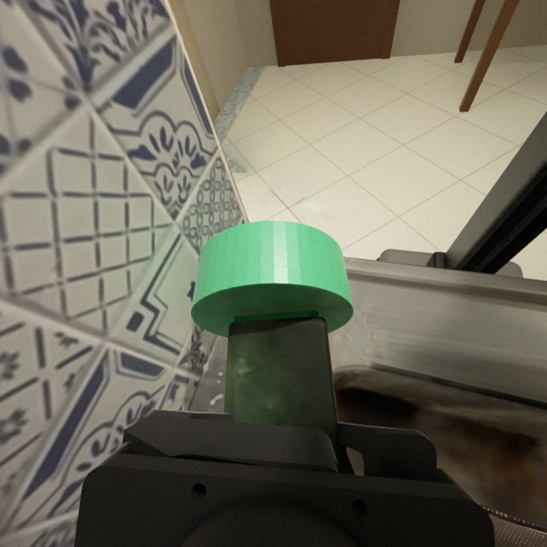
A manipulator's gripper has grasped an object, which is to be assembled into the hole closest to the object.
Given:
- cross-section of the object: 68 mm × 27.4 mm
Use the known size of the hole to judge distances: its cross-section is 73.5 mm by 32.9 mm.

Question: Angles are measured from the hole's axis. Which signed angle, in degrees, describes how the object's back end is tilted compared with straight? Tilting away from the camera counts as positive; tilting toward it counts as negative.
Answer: +4°
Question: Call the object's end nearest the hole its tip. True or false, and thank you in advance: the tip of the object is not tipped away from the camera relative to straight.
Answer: True
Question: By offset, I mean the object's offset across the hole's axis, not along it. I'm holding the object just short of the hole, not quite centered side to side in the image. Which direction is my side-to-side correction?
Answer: Leftward.
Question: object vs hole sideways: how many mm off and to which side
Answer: 4.1 mm, right
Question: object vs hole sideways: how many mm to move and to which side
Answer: 4.1 mm, left
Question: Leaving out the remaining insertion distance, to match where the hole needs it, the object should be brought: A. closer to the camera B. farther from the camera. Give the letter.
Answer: B
